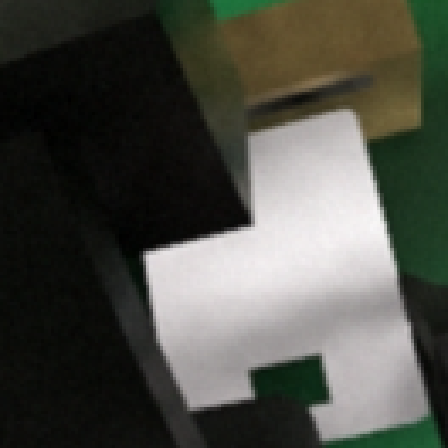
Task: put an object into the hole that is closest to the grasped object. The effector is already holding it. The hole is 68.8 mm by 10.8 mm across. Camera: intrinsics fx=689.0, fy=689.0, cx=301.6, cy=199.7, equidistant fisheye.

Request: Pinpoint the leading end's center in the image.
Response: x=243, y=141

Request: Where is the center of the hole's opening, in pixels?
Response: x=239, y=116

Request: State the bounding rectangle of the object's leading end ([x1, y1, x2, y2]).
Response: [133, 105, 355, 175]

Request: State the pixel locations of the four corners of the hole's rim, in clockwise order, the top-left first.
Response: x=126, y=144, x=351, y=78, x=354, y=90, x=139, y=151

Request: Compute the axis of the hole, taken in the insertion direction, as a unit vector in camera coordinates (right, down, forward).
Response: [-0.23, -0.96, 0.18]

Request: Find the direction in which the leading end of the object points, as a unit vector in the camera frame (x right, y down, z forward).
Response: [-0.20, -0.93, 0.30]

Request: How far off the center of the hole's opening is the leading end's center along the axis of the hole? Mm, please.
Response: 7.9 mm

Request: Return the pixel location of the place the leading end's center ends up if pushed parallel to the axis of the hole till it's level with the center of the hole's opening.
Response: x=237, y=116

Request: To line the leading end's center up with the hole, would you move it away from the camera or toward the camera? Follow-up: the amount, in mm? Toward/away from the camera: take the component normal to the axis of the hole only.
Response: Can't tell exactly from this view: probably between 3.0 mm toward and 10.0 mm away. I'd look again from closer, or from another side.

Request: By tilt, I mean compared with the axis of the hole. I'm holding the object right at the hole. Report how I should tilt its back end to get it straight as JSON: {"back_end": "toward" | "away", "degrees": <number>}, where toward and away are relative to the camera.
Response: {"back_end": "away", "degrees": 6.9}
